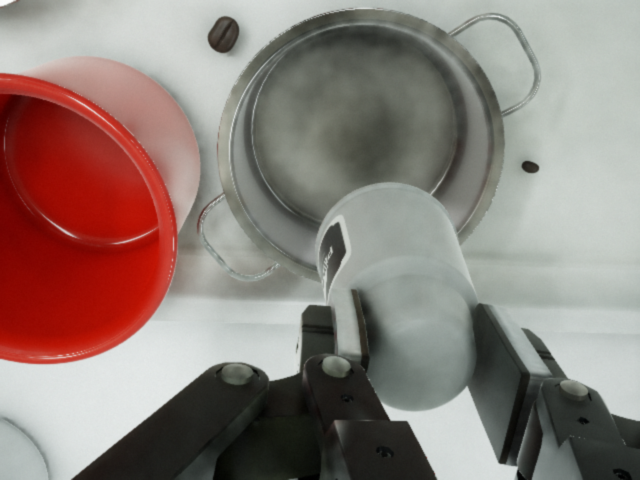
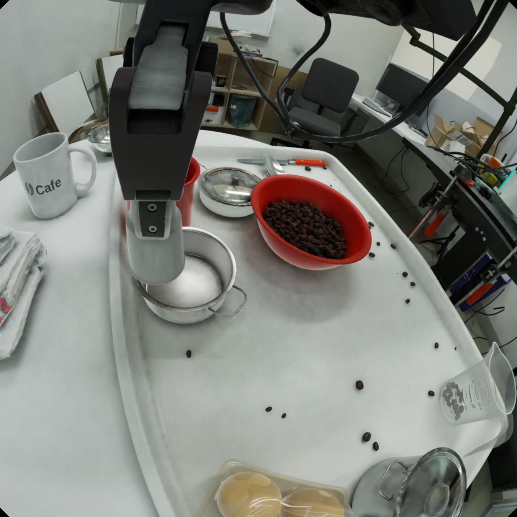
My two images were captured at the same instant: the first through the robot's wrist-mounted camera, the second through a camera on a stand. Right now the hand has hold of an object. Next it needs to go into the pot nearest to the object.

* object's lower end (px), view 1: (386, 249)
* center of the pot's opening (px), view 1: (360, 159)
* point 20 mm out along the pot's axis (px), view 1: (364, 176)
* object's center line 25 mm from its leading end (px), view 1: (395, 282)
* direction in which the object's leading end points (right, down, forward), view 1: [-0.02, -0.38, 0.92]
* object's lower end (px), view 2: (157, 261)
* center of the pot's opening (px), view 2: (184, 263)
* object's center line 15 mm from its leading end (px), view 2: (155, 249)
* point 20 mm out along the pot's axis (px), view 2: (184, 249)
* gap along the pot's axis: 19.7 mm
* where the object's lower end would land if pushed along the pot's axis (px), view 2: (158, 275)
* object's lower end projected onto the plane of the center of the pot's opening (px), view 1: (380, 227)
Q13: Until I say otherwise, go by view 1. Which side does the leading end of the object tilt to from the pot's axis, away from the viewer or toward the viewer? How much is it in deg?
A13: 0°
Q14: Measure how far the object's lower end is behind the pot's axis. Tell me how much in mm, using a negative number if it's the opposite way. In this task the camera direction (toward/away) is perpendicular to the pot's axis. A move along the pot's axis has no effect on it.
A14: +26.4
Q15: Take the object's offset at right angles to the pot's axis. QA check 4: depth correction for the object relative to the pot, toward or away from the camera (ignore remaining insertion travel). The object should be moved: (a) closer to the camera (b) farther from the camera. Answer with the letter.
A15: a
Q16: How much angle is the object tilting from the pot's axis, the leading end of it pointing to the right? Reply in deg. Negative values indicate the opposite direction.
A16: 0
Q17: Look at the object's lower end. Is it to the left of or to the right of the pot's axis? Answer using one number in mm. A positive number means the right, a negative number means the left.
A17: +0.9
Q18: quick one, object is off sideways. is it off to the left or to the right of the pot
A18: to the right
